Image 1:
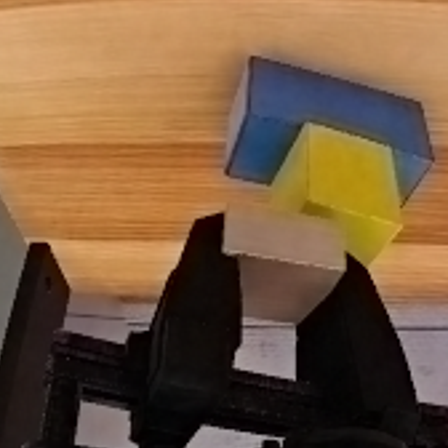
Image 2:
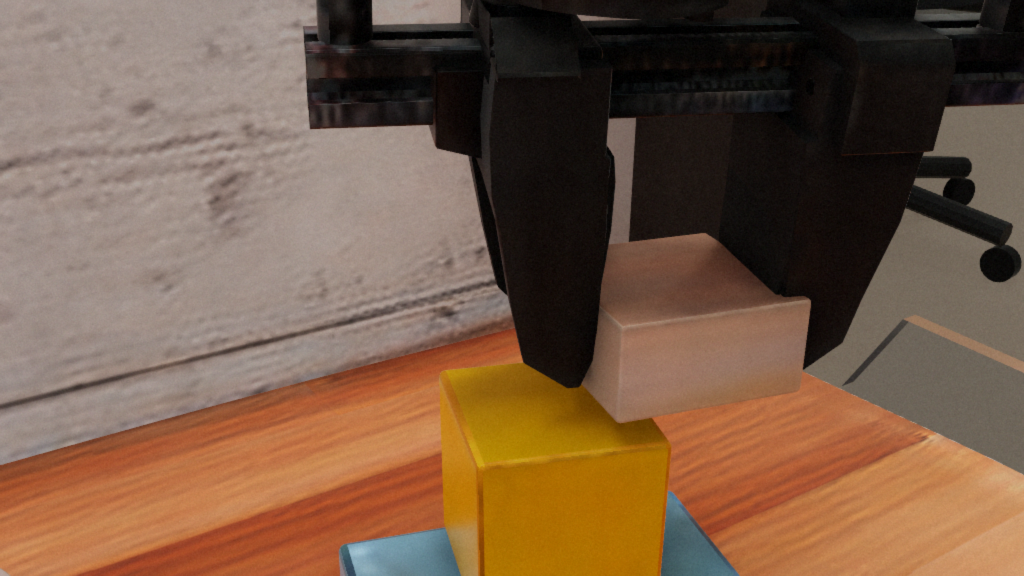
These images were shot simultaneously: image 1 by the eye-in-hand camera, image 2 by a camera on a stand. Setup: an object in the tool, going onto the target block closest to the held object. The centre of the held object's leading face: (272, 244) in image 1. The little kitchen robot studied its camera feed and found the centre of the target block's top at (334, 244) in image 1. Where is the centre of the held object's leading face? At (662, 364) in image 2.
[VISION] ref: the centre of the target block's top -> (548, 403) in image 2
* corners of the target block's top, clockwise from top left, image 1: (307, 200), (405, 226), (356, 282), (266, 262)
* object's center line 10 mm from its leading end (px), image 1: (271, 276)
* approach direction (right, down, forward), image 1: [0.01, -0.80, 0.60]
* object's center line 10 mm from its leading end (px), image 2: (666, 303)
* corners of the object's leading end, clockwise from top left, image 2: (536, 338), (700, 315), (801, 392), (616, 425)
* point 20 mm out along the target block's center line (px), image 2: (552, 280)
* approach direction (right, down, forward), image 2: [-0.01, 0.92, 0.39]
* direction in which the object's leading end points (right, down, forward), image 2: [-0.01, 0.93, 0.38]
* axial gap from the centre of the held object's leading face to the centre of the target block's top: 4.5 mm
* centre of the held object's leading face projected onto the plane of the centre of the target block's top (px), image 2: (660, 390)
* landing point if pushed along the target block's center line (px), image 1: (272, 230)

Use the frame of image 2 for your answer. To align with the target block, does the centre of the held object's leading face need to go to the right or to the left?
left

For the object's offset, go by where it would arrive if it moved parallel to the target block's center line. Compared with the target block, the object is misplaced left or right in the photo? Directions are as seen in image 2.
Right

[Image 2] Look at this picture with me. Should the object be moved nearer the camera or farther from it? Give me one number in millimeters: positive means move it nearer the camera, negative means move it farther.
+6.2 mm

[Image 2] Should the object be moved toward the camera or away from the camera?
toward the camera

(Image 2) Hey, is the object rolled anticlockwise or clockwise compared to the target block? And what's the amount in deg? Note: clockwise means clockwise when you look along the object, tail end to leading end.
6.5° anticlockwise

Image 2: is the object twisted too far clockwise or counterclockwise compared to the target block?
counterclockwise

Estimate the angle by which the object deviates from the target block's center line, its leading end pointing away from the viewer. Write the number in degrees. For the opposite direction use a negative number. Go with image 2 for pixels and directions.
-1.1

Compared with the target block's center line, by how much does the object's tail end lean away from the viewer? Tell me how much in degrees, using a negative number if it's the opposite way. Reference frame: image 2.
1.1

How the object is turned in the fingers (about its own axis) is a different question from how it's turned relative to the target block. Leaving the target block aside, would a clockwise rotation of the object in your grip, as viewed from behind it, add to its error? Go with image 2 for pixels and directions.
No

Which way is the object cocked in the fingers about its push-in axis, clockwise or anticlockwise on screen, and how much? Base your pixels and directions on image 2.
anticlockwise, 9.5°

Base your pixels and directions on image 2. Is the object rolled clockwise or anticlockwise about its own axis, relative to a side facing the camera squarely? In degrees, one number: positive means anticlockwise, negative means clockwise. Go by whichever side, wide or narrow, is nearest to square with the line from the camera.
29.1
